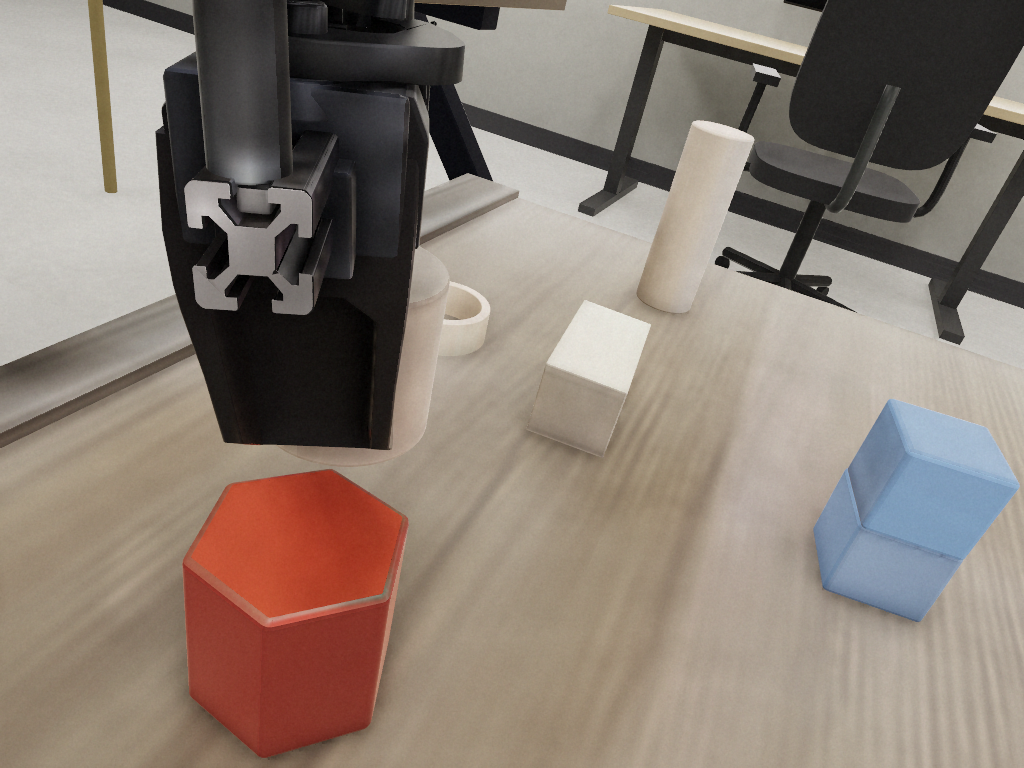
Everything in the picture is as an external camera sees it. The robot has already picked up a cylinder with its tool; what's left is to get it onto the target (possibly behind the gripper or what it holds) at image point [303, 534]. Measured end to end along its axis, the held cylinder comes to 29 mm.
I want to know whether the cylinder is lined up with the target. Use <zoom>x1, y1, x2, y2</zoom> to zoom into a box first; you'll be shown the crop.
<zoom>10, 190, 570, 750</zoom>
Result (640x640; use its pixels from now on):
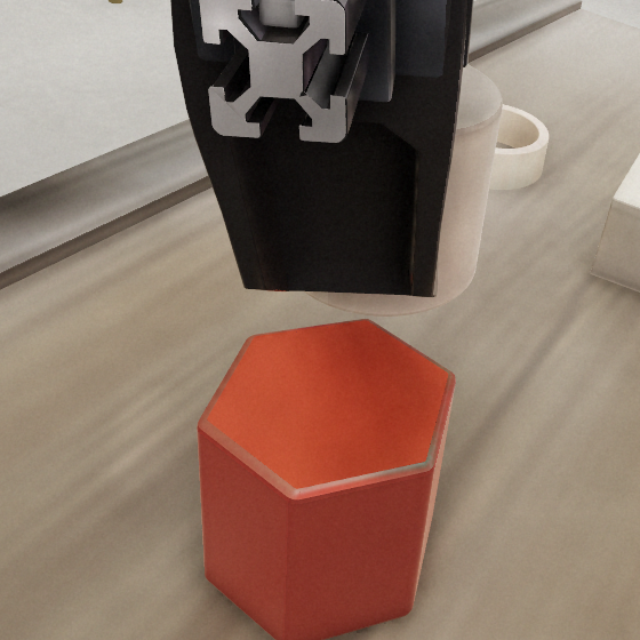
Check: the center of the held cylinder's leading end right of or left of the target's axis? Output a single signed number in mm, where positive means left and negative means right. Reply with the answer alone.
-5.2
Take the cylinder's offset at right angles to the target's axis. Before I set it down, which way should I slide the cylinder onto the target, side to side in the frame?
Left
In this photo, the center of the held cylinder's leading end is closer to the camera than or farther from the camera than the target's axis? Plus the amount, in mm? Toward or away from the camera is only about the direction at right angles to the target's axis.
2.0 mm farther
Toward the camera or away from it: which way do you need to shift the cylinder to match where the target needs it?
Toward
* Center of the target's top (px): (335, 393)
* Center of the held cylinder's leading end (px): (381, 259)
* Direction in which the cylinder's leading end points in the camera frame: [-0.19, 0.84, 0.51]
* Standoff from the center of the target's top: 26.8 mm
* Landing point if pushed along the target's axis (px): (368, 386)
